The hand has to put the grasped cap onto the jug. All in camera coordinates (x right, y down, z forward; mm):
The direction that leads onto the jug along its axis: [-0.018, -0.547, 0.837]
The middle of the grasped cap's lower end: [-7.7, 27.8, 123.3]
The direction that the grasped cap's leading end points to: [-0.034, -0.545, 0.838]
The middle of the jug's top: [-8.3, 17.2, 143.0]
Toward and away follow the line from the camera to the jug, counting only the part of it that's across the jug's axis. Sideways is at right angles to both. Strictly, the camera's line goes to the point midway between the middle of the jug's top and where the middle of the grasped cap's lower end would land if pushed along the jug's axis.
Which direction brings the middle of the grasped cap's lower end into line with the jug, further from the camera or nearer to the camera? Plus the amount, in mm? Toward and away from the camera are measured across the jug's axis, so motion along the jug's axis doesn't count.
further, 1.9 mm
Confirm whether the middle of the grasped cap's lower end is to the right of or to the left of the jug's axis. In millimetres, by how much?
0.0 mm
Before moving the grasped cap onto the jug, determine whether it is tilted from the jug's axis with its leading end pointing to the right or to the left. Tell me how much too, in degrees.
left, 1°
